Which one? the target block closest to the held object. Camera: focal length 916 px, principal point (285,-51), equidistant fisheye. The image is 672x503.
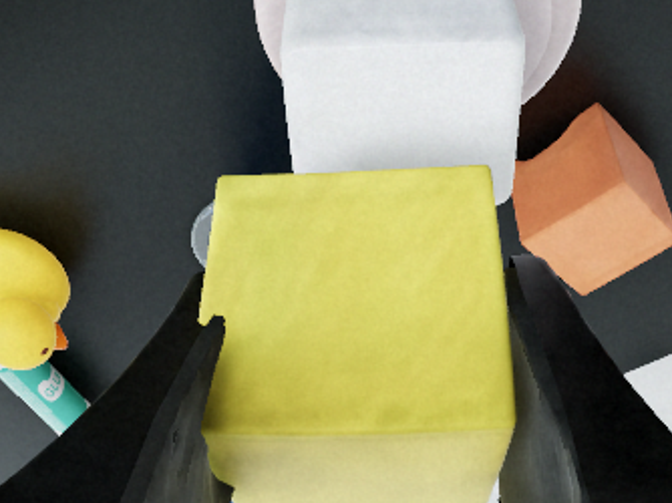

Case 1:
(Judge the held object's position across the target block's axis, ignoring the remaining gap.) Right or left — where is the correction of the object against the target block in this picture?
Right

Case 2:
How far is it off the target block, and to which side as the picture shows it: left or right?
6.7 mm to the left

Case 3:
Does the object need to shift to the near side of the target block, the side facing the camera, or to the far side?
near

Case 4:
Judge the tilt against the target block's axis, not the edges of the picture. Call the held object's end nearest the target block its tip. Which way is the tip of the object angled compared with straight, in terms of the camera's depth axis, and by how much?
Toward the camera, 11.2°

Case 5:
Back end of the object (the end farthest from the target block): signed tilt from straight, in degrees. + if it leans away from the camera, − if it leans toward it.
11.2°

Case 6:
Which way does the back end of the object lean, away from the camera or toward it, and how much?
Away from the camera, 11.2 degrees.
